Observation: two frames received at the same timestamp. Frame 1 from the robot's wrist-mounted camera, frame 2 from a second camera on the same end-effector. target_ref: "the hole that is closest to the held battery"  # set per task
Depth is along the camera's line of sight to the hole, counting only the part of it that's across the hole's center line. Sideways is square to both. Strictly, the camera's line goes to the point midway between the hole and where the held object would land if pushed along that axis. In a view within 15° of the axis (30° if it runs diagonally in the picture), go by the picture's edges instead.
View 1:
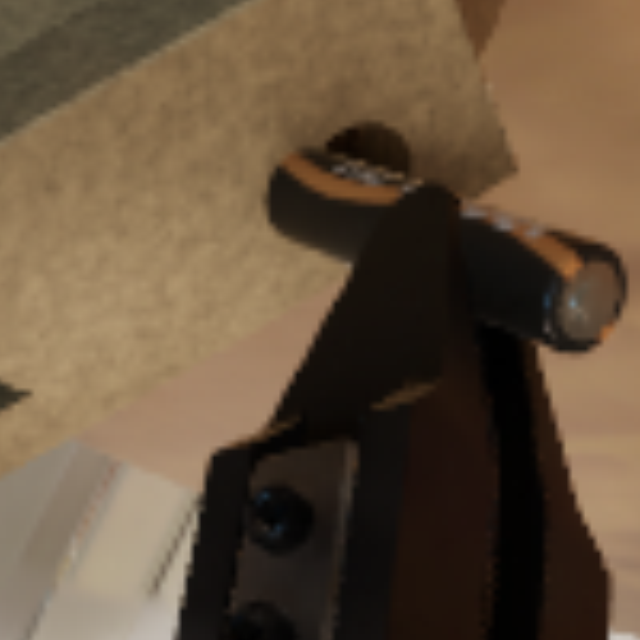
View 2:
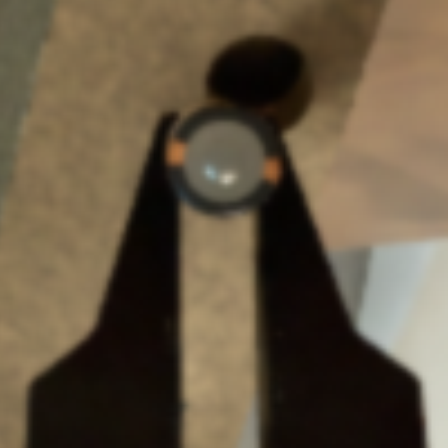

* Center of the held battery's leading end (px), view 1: (300, 193)
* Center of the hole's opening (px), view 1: (359, 176)
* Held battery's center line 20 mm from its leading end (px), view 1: (419, 238)
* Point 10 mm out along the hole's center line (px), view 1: (399, 218)
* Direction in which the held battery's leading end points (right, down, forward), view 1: [-0.58, -0.14, 0.80]
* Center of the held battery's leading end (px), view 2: (209, 142)
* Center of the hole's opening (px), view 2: (259, 87)
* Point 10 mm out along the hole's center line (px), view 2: (266, 114)
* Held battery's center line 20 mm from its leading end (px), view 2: (215, 150)
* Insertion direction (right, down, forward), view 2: [-0.03, -0.36, 0.93]
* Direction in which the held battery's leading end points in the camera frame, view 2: [-0.01, -0.06, 1.00]
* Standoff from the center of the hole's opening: 2.9 mm
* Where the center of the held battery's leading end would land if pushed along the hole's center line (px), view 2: (208, 134)
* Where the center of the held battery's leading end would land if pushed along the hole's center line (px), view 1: (289, 180)
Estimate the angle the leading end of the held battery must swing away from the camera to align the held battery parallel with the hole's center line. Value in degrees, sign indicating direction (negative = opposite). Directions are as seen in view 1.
-1
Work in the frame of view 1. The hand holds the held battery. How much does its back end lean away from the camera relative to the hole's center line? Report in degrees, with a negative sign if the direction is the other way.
-1
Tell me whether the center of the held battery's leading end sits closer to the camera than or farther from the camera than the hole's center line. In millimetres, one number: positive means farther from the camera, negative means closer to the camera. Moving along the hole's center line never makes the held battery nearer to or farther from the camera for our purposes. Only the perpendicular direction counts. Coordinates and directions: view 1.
-5.9
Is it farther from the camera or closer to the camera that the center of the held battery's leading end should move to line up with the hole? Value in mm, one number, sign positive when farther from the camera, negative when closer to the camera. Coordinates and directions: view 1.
5.9
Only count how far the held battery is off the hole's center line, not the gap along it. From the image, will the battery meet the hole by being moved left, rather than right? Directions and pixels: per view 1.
No
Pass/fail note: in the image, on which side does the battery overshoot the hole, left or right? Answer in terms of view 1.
Left
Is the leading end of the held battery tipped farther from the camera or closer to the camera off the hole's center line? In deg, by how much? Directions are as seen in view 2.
17° farther
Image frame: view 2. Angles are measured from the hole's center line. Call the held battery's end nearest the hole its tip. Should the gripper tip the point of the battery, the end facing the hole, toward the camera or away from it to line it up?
Toward the camera
